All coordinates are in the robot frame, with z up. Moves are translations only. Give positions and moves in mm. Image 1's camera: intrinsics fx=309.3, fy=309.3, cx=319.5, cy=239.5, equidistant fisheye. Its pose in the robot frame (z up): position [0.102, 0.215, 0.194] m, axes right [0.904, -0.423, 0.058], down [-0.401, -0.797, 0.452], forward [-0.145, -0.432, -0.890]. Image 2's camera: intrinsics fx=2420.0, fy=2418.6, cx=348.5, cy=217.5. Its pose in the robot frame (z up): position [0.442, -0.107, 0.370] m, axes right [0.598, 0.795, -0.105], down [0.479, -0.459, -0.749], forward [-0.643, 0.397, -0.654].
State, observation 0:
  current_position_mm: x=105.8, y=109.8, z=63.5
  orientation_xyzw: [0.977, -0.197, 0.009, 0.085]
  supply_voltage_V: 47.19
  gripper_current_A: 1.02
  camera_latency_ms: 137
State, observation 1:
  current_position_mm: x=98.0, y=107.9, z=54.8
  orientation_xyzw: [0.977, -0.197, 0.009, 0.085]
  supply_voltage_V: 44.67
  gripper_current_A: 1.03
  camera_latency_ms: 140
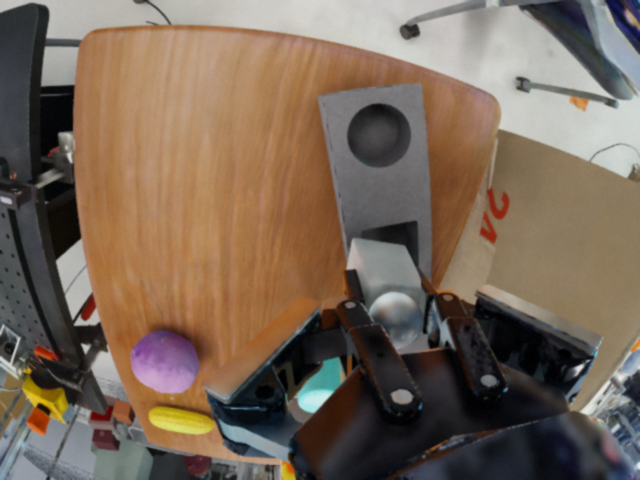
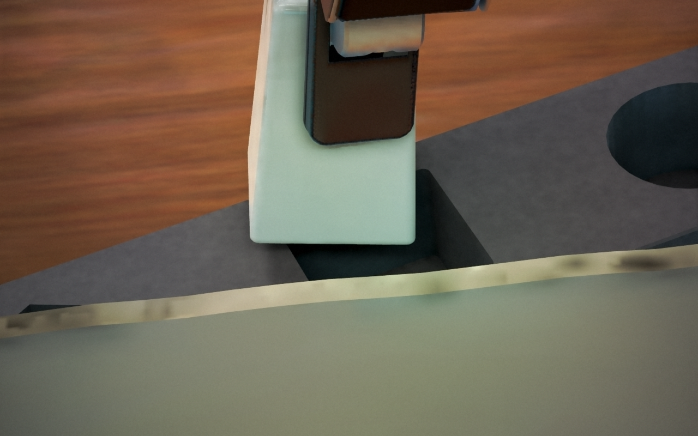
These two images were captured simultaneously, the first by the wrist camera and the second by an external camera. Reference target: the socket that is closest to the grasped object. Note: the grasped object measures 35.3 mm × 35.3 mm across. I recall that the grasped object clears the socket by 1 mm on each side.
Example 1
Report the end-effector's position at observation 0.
x=105.8, y=109.8, z=63.5
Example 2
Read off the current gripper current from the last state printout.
1.03 A
